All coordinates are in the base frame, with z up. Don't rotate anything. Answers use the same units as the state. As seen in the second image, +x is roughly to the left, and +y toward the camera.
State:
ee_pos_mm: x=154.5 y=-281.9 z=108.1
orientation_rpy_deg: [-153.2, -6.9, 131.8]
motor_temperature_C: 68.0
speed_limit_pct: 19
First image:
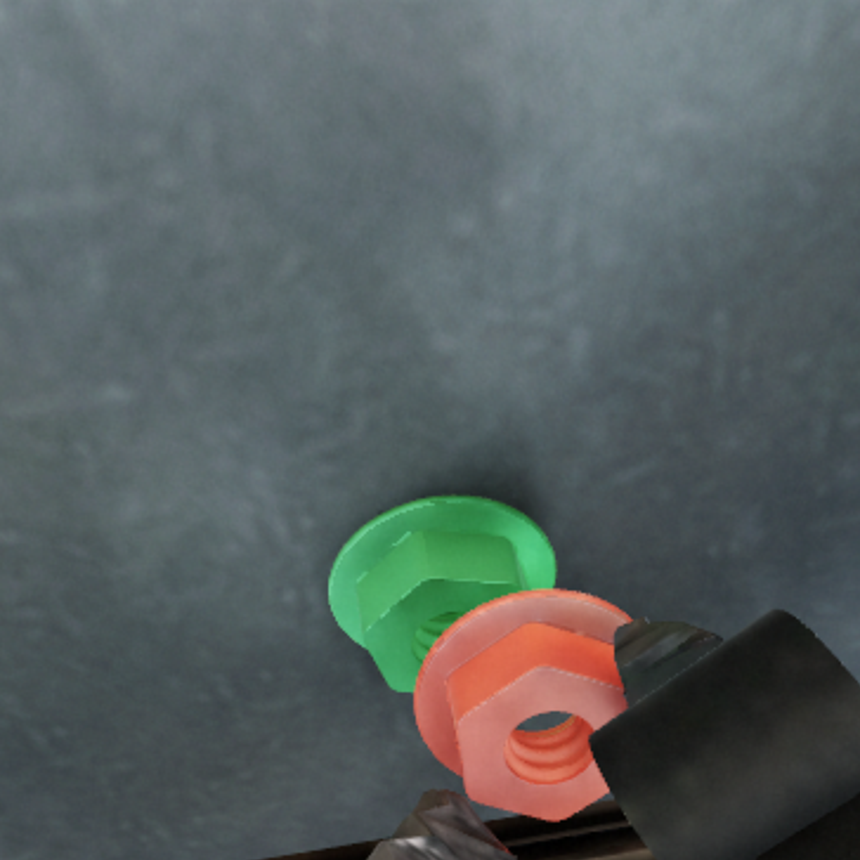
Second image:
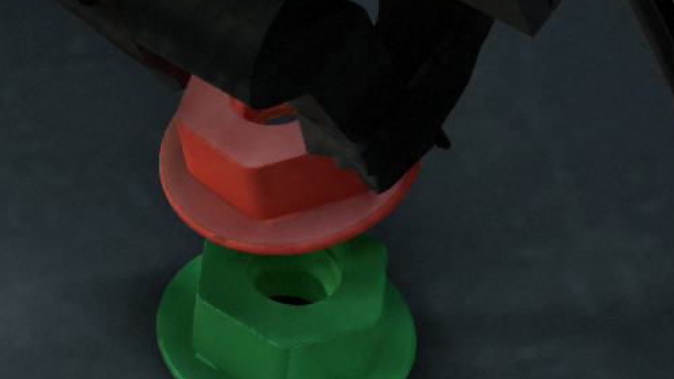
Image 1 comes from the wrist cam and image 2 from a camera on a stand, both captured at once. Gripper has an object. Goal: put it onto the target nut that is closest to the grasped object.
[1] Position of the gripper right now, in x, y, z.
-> x=154.5 y=-281.9 z=108.1
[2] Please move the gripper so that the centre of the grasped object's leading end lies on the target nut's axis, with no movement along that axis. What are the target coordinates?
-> x=154.0 y=-271.8 z=108.1
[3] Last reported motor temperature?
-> 68.0 C
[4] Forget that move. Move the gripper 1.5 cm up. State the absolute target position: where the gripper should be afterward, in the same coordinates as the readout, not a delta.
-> x=154.5 y=-281.9 z=123.1
